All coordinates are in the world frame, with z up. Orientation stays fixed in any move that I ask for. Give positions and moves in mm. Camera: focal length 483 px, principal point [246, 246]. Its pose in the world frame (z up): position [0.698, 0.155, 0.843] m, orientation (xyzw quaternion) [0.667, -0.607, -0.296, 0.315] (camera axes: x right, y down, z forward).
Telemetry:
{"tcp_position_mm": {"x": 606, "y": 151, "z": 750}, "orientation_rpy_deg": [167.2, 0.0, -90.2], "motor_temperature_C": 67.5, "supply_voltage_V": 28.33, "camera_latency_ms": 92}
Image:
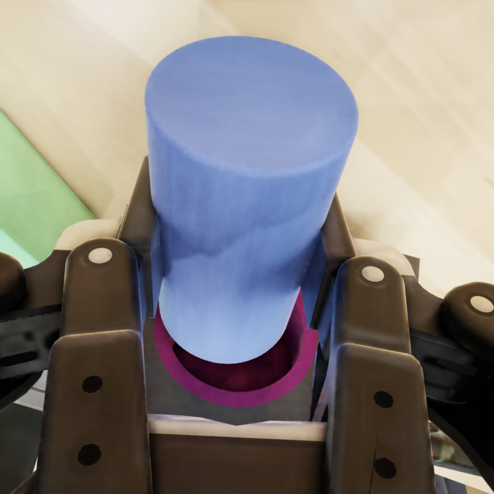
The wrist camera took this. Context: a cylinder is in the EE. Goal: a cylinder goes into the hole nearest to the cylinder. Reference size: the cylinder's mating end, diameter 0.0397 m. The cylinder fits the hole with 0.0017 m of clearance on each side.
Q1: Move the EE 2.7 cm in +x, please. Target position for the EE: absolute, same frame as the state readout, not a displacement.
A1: {"x": 633, "y": 151, "z": 750}
